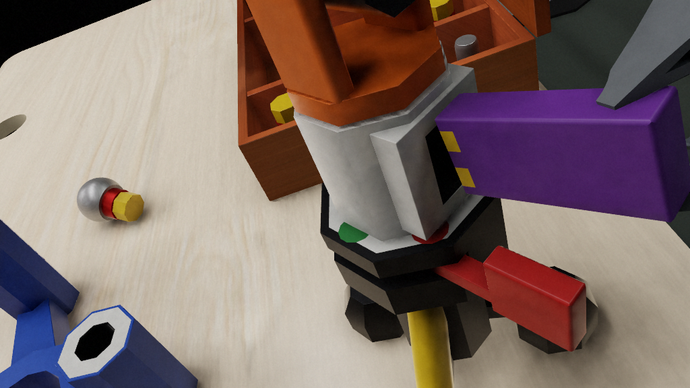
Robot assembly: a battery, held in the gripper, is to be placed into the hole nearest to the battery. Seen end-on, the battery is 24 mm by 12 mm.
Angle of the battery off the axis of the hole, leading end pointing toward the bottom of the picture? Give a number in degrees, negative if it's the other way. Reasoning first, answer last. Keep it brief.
Leading end at (461, 144)
30 mm back along its center line: (575, 151)
If it were straight, that would be at (576, 180)
The difference has a component of 27.4 px toward the top of the picture
At about 4.76 px/mm, that's 27.4 / 4.76 = 5.8 mm
Its back end leans asin(5.8 / 30) = 11° that way, so its leading end points toward the bottom of the picture
Answer: +11
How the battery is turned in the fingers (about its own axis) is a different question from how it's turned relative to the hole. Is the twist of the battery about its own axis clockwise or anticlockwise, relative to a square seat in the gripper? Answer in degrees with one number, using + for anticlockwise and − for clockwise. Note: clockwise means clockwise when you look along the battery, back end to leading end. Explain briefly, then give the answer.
Across its leading end, its midline runs from (445, 104) to (476, 181)
Square in the fingers, that would run from (444, 105) to (476, 181)
So it's rolled about 0°
Answer: 0
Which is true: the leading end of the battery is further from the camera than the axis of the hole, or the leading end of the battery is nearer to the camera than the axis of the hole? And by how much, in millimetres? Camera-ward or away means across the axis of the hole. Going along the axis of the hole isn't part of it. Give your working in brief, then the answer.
Leading end at (461, 144), hole at (449, 158)
Gap along the axis ≈ 4.8 mm
Pushed straight in, it lands at (446, 140)
Its miss has a component of 9.2 px nearer to the camera
Scale that way ≈ 2.07 px/mm
Offset = 9.2 / 2.07 = 4.4 mm
Answer: nearer, 4.4 mm
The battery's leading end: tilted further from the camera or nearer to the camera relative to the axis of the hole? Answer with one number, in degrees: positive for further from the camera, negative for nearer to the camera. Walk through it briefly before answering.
If it were straight, the battery would be seen about 59° from end-on
It's seen about 52° from end-on
Its back end leans 59 - 52 = 7° nearer to the camera, so its leading end points further from the camera
Answer: +7
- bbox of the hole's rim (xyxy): [424, 105, 470, 206]
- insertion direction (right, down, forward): [-0.68, -0.32, 0.66]
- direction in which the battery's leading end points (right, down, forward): [-0.63, -0.12, 0.76]
